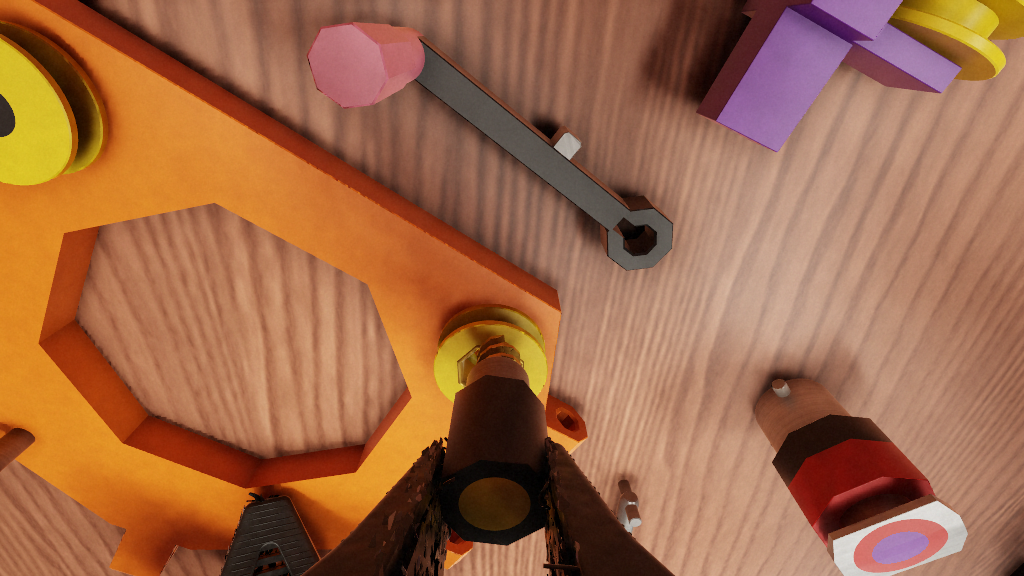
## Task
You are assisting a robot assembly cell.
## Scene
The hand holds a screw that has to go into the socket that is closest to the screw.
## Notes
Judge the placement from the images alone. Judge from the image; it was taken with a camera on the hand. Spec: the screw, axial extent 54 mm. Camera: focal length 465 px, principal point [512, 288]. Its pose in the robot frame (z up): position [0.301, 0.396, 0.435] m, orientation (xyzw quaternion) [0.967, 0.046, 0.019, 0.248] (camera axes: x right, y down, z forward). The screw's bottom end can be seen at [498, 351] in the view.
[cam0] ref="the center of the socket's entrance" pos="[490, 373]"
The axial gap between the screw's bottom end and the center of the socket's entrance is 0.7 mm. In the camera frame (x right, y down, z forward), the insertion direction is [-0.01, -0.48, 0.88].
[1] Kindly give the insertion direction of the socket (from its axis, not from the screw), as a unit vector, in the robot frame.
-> [0.00, 0.00, -1.00]
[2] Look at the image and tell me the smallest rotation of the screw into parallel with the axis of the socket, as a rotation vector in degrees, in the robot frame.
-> [6, 1, 0]
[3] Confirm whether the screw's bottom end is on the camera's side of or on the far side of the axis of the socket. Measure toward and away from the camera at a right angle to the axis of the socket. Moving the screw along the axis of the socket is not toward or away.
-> camera's side
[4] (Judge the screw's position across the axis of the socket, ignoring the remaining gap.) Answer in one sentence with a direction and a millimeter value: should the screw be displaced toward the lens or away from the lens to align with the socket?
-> It should be displaced 8.4 mm away from the lens.
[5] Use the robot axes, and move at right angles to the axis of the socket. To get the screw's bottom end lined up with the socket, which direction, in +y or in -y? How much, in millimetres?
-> -y, 8.5 mm
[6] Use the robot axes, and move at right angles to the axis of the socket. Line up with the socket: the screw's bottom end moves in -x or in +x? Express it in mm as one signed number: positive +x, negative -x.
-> -1.8
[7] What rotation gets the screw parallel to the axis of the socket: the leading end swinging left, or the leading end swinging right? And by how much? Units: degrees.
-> left, 0.5°
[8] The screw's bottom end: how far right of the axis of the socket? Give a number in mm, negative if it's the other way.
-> +2.3
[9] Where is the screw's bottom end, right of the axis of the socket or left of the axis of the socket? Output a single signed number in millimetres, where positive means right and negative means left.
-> +2.3
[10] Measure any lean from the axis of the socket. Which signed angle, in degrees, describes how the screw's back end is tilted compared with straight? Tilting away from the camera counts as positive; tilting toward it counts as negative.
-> -5.9°
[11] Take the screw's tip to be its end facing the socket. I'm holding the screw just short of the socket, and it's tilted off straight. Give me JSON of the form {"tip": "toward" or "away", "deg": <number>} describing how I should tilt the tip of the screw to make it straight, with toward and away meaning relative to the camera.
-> {"tip": "toward", "deg": 5.9}
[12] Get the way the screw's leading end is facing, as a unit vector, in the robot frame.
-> [0.01, -0.10, -0.99]
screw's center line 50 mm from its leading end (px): [495, 489]
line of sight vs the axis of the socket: 39.2°
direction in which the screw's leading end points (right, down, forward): [-0.01, -0.39, 0.92]
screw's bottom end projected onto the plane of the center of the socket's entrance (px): [499, 350]
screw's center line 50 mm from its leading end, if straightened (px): [496, 508]
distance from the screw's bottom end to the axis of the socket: 8.7 mm
